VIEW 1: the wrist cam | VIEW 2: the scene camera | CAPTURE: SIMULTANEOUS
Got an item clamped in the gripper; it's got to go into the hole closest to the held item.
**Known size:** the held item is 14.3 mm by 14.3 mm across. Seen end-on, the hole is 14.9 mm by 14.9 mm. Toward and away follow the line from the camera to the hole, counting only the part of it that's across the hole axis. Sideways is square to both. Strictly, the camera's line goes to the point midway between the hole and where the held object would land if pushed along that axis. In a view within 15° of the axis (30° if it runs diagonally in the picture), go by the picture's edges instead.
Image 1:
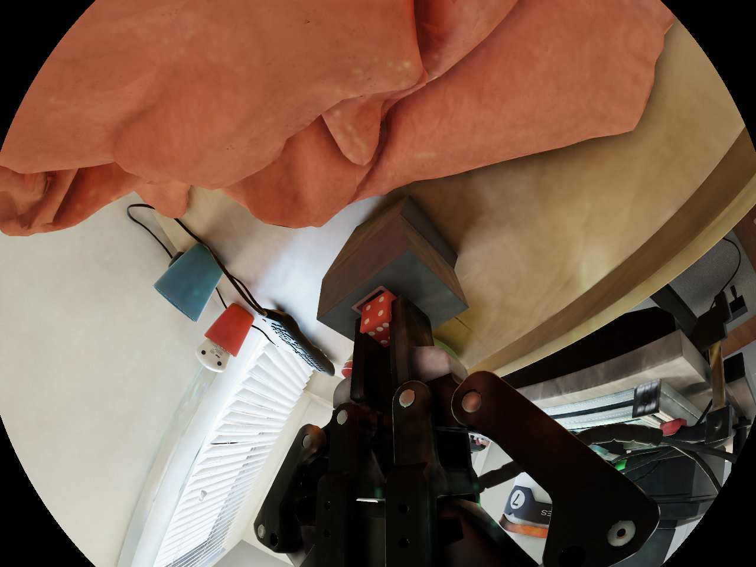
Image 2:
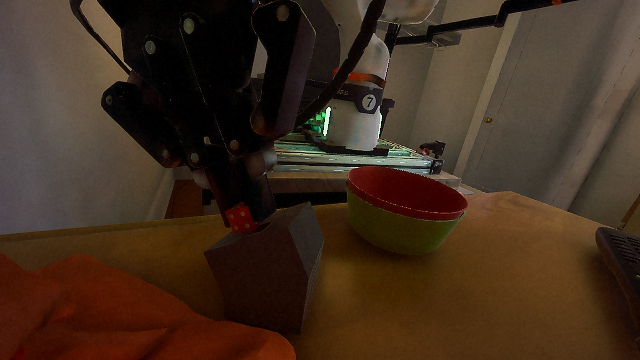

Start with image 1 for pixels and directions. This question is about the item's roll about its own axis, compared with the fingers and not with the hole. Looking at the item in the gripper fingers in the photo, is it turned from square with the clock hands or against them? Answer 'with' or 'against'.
against
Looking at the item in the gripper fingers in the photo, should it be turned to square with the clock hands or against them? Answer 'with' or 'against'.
with
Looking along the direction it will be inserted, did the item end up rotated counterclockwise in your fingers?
Yes
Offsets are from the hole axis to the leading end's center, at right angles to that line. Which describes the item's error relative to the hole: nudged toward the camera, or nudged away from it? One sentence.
It's nudged toward the camera.
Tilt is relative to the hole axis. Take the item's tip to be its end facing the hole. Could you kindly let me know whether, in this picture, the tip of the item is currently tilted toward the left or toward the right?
The tip is tilted toward the right.
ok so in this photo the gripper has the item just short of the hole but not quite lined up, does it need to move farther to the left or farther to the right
farther to the left
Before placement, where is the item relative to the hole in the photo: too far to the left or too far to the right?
It's too far to the right.
